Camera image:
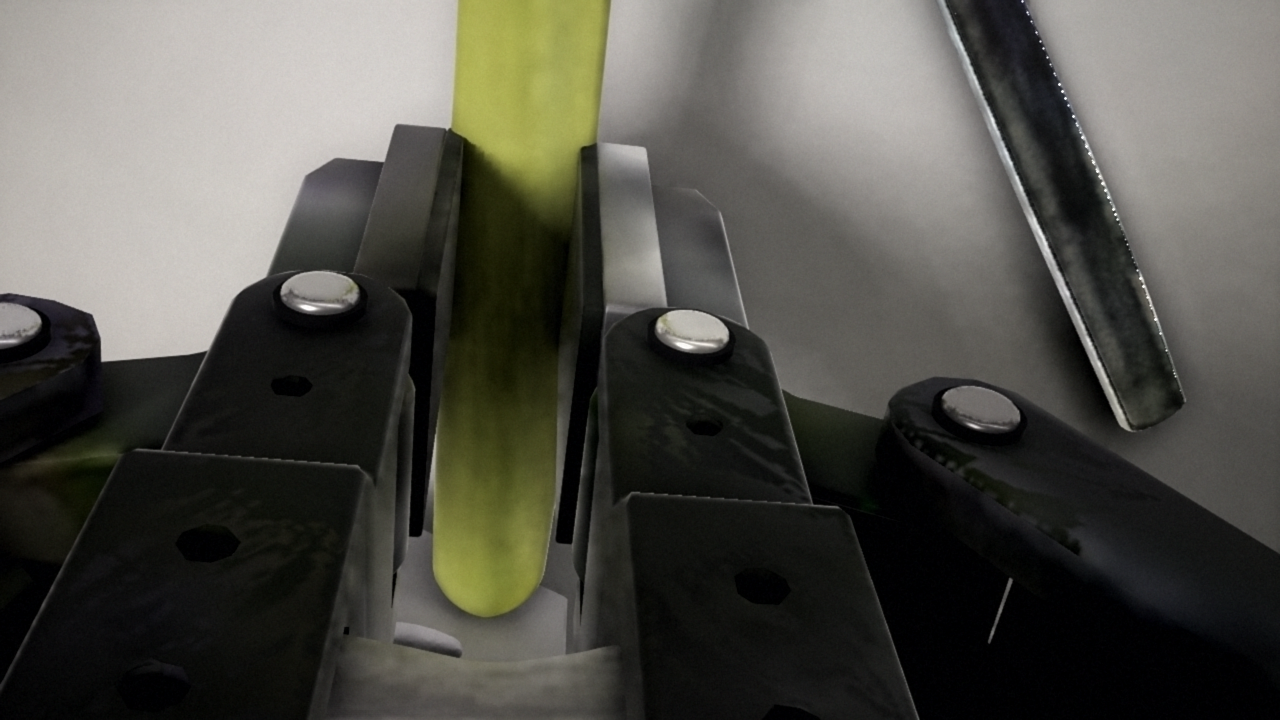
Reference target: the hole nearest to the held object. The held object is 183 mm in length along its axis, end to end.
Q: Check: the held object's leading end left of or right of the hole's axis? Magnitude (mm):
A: Right, 10 mm

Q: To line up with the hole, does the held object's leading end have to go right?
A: No

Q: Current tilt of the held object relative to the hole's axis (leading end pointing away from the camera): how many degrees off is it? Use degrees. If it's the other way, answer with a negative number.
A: 1

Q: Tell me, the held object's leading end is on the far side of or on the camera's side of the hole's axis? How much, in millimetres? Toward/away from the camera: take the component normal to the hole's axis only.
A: Far side, 8 mm

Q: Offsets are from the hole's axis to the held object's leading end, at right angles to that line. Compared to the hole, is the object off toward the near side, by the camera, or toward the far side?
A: Toward the far side, 8 mm.

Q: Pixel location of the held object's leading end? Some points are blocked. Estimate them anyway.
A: [486, 598]

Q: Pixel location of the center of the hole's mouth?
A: [392, 647]

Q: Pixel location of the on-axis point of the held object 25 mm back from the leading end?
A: [500, 422]

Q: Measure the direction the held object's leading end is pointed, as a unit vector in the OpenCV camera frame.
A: [-0.12, 0.85, 0.51]

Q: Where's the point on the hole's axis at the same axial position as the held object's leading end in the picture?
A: [393, 641]

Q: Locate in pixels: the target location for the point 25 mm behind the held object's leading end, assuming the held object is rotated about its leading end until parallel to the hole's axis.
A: [502, 420]

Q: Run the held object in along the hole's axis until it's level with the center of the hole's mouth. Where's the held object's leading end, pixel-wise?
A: [485, 604]
